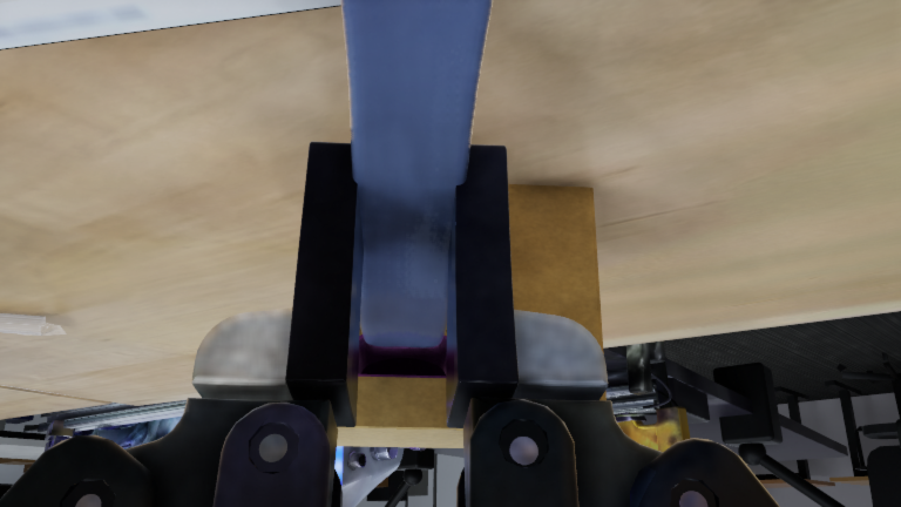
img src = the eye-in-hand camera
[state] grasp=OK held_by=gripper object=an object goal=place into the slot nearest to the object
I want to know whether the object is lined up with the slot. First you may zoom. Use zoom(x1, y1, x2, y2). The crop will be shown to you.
zoom(300, 190, 540, 430)
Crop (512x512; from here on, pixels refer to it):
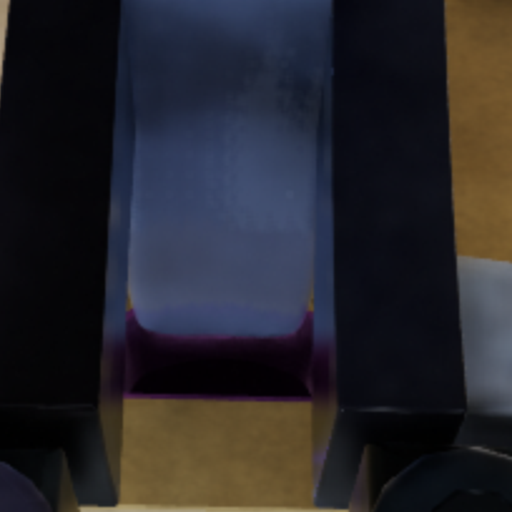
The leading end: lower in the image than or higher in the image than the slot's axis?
Higher
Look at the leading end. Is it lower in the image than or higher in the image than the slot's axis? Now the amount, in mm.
2 mm higher
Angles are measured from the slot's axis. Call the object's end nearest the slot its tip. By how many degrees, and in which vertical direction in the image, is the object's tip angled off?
7.2° down
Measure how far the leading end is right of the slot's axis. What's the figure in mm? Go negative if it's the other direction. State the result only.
0
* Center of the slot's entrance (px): [222, 345]
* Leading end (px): [219, 326]
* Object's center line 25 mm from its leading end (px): [222, 230]
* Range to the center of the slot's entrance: 16.9 cm
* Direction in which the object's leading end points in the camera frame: [-0.07, 0.46, 0.88]
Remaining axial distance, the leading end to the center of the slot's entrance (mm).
Unclear when looking along the axis: probably 0 to 17 mm. A side view would help.
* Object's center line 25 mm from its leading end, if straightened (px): [221, 262]
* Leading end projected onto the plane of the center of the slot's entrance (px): [219, 331]
